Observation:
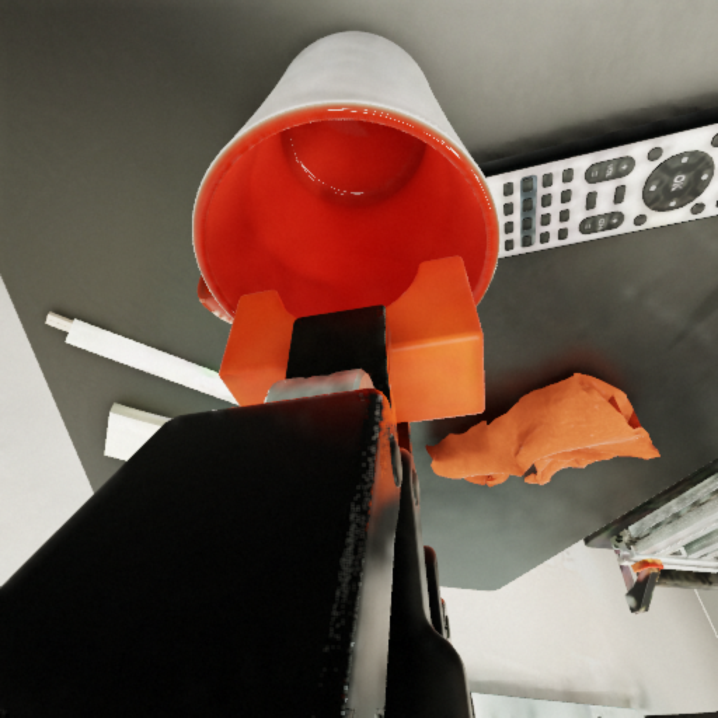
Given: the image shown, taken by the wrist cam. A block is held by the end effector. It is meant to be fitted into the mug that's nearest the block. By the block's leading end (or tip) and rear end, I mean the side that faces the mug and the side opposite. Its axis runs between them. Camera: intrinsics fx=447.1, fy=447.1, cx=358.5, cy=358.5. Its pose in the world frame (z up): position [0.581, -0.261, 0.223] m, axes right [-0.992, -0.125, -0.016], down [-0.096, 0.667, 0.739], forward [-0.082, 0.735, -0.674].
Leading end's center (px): [357, 314]
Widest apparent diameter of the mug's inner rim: 286 px
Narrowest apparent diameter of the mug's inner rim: 239 px
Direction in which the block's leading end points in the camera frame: [0.00, -0.73, 0.68]
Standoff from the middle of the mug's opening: 14.3 mm
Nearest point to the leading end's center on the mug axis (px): [344, 298]
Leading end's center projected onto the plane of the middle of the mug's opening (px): [358, 283]
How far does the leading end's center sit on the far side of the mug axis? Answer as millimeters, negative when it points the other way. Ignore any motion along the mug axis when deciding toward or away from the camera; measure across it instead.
5.9
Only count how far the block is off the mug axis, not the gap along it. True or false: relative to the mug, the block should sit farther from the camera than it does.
False
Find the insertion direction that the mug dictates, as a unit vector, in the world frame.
[0.00, 0.00, -1.00]
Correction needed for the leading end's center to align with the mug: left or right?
Left
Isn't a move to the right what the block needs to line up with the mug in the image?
No
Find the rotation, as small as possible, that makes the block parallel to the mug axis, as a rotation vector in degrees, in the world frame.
[-1, 1, 0]
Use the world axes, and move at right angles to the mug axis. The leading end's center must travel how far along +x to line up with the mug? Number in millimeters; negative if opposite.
4.4
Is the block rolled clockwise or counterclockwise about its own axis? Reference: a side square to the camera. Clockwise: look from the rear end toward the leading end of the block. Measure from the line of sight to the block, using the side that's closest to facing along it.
Counterclockwise
